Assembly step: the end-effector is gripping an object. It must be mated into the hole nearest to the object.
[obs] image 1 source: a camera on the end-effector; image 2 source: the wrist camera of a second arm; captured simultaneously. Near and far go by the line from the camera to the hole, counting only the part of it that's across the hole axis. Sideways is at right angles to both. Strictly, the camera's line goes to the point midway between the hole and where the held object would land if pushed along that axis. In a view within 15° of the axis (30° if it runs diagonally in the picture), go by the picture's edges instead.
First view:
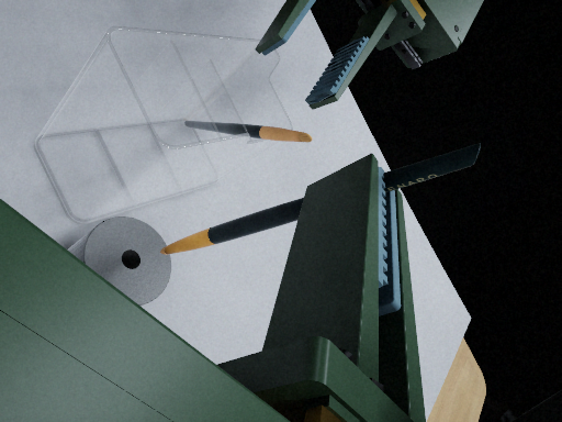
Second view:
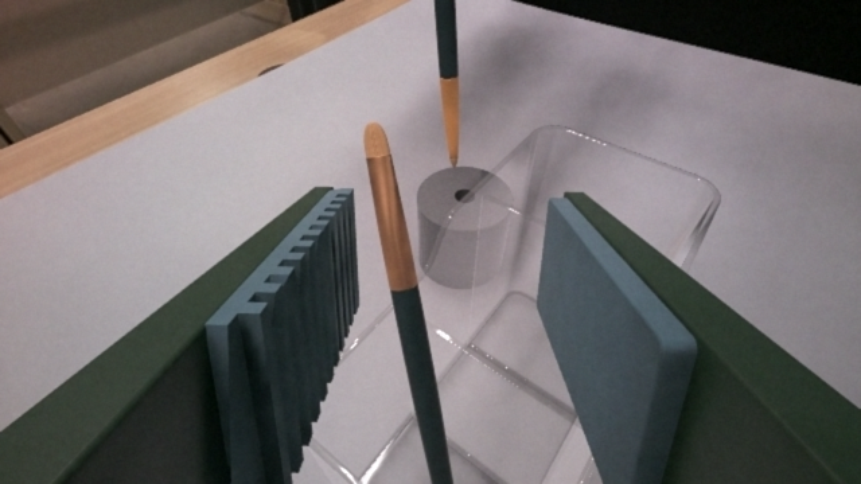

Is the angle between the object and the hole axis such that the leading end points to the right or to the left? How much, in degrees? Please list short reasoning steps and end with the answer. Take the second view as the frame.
Leading end at (454, 168)
50 mm back along its center line: (447, 55)
If it were straight, that would be at (460, 61)
The difference has a component of 13.3 px to the left
At about 2.67 px/mm, that's 13.3 / 2.67 = 5.0 mm
Its rear end leans asin(5.0 / 50) = 6° that way, so its leading end points to the right
=> right, 6°
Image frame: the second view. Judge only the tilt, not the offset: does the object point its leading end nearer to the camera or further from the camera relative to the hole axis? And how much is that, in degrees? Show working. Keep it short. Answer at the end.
Leading end at (454, 168)
50 mm back along its center line: (447, 55)
If it were straight, that would be at (460, 61)
The difference has a component of 6.7 px further from the camera
At about 1.23 px/mm, that's 6.7 / 1.23 = 5.4 mm
Its rear end leans asin(5.4 / 50) = 6° that way, so its leading end points nearer to the camera
=> nearer, 6°
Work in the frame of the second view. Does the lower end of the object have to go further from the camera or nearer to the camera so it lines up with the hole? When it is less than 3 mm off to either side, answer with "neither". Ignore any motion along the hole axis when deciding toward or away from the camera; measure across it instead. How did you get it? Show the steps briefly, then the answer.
The second view: leading end at (454, 168), hole at (464, 195)
The first view: leading end at (160, 252), hole at (131, 259)
Let g be the gap along the axis, d the offset away from the second view's camera, and s the offset to the right in the second view
s ≈ -5.7 mm
In the second view it looks 12.0 mm out along the axis: 0.75 g + 0.66 d + 0.01 s = 12.0
In the first view it looks 12.7 mm out along the axis: 0.53 g - 0.78 d - 0.33 s = 12.7
Solving: g = 17.7 mm, d = -1.8 mm
=> neither
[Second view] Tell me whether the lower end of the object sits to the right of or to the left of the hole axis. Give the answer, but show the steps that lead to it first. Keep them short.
Leading end at (454, 168), hole at (464, 195)
Gap along the axis ≈ 17.6 mm
Pushed straight in, it lands at (452, 197)
Its miss has a component of 11.9 px to the left
Scale that way ≈ 2.07 px/mm
Offset = 11.9 / 2.07 = 5.7 mm
=> left
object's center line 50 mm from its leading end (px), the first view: (226, 231)
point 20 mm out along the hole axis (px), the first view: (151, 246)
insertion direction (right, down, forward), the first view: [-0.69, 0.37, 0.62]
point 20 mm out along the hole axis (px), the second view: (467, 162)
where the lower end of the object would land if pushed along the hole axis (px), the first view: (141, 263)
